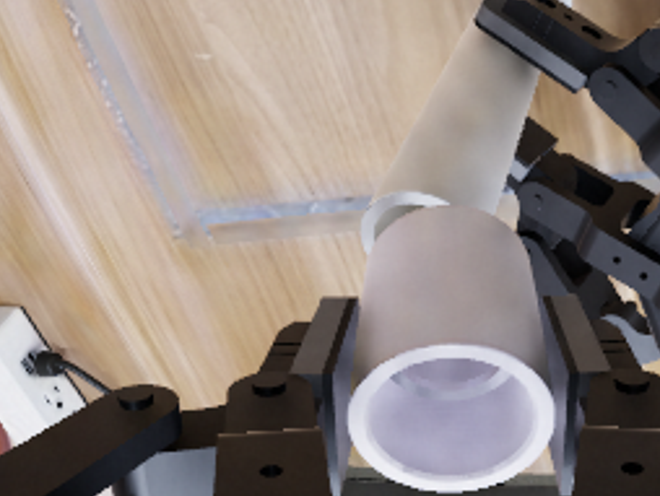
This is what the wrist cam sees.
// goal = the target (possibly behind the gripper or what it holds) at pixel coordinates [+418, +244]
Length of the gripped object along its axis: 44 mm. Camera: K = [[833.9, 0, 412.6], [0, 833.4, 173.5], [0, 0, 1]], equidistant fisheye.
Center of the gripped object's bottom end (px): (448, 275)
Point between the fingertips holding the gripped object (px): (449, 356)
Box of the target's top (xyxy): [359, 193, 479, 290]
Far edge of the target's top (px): (402, 285)
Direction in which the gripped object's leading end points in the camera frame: [0.02, -0.45, 0.89]
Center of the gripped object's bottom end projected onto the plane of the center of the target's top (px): (458, 248)
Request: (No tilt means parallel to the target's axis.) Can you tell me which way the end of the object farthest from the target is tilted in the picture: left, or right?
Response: Right
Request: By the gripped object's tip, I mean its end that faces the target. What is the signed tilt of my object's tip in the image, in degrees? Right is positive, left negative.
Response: -12°
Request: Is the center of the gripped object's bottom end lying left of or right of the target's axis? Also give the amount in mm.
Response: Right, 8.3 mm
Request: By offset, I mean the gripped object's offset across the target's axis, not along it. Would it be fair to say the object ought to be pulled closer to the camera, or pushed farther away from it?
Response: pushed
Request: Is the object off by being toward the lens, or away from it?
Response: Toward the lens, 3.1 mm.
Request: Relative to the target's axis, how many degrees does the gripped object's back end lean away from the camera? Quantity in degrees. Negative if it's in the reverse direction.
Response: -12
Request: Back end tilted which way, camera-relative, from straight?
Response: Toward the camera.
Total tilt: 16°
